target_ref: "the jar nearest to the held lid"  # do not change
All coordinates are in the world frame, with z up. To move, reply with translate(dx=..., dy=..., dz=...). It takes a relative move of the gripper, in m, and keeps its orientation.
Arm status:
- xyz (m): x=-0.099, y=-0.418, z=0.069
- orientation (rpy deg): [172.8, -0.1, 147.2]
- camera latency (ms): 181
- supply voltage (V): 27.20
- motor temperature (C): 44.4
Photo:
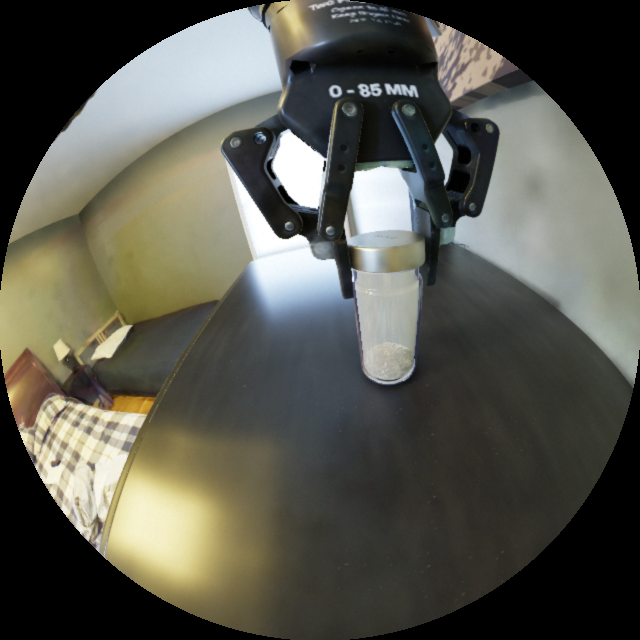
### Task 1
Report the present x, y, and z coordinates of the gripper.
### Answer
x=-0.099, y=-0.418, z=0.069
